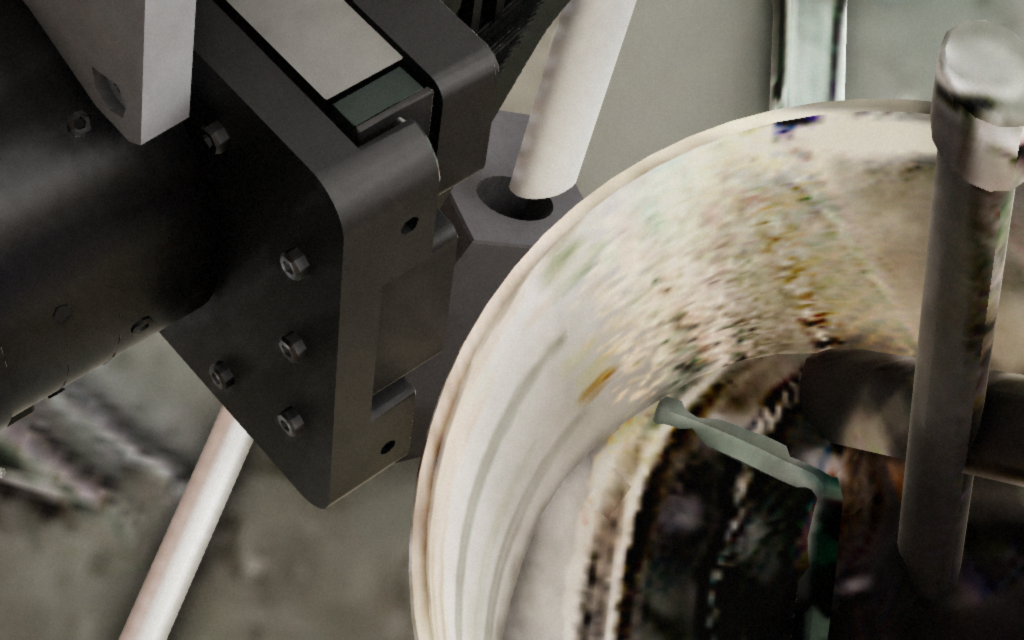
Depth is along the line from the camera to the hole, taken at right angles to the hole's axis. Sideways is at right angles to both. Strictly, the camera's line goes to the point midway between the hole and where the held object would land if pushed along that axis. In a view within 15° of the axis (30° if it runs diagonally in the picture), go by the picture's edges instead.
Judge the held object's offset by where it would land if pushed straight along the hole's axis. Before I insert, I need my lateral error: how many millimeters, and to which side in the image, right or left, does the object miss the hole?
2 mm, right
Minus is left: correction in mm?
-2 mm
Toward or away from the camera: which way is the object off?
Toward the camera
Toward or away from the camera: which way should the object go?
Away from the camera
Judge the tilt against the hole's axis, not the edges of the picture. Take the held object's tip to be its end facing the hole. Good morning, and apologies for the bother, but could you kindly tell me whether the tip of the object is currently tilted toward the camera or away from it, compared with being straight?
Away
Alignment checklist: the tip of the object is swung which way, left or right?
right
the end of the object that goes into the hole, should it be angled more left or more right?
left
